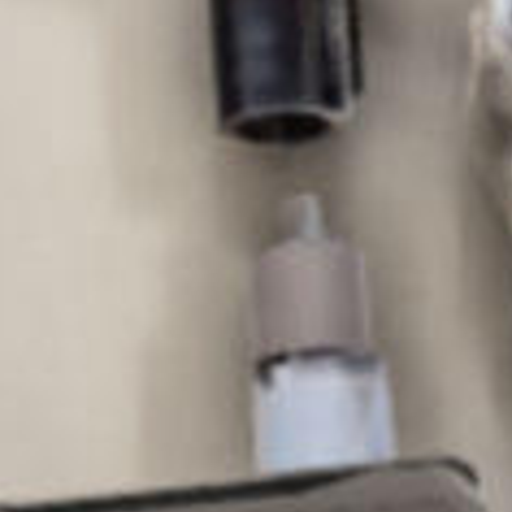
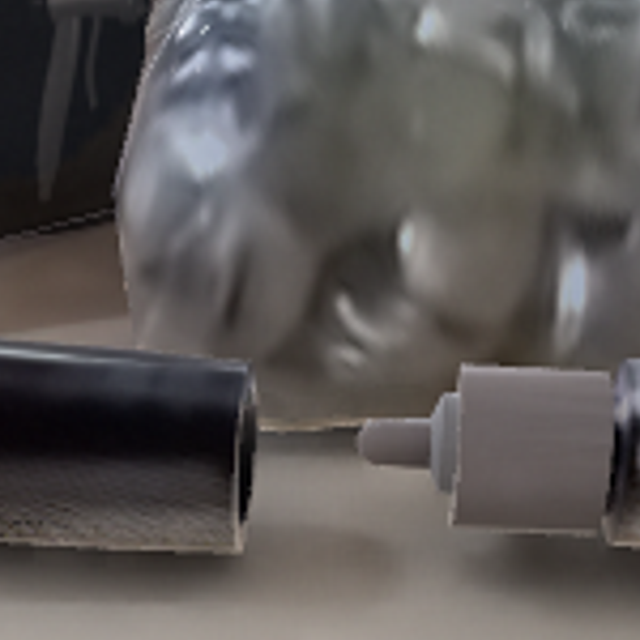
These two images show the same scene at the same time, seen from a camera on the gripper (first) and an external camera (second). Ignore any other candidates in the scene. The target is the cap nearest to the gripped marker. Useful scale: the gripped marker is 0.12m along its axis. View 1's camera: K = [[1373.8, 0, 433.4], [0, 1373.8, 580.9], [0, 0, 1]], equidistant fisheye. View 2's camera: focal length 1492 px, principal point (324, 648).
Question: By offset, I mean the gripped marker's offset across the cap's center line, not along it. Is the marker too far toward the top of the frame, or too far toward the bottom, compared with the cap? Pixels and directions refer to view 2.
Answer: Too far toward the top

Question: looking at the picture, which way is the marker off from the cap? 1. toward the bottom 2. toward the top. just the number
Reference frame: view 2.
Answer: 2

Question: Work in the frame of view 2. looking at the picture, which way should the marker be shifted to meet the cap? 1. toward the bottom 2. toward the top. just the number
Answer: 1
